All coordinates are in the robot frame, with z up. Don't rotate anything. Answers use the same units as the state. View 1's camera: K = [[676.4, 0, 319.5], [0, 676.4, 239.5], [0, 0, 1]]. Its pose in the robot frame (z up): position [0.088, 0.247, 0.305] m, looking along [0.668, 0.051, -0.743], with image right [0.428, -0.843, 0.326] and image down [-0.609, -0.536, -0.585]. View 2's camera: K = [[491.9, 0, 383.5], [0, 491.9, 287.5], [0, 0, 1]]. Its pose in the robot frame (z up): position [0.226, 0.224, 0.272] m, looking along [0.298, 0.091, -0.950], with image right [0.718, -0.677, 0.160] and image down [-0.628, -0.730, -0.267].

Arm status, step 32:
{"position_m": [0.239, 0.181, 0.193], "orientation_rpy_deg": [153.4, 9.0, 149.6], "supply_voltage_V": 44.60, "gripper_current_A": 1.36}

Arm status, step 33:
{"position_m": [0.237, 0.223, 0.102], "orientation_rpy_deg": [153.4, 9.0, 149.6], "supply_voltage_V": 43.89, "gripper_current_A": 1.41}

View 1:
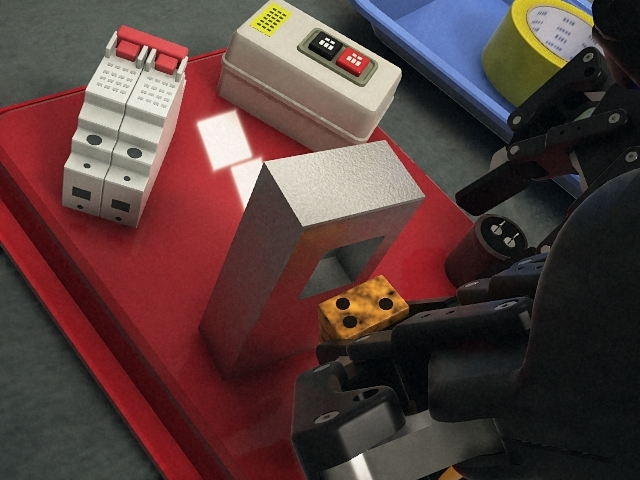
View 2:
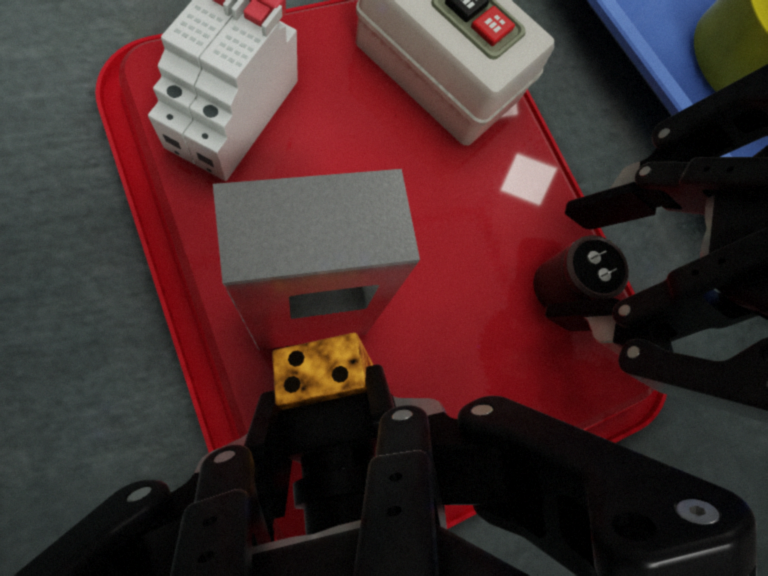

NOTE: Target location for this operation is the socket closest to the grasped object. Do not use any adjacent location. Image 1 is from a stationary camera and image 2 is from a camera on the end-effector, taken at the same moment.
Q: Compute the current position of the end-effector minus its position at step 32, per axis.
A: [-0.002, 0.042, -0.091]
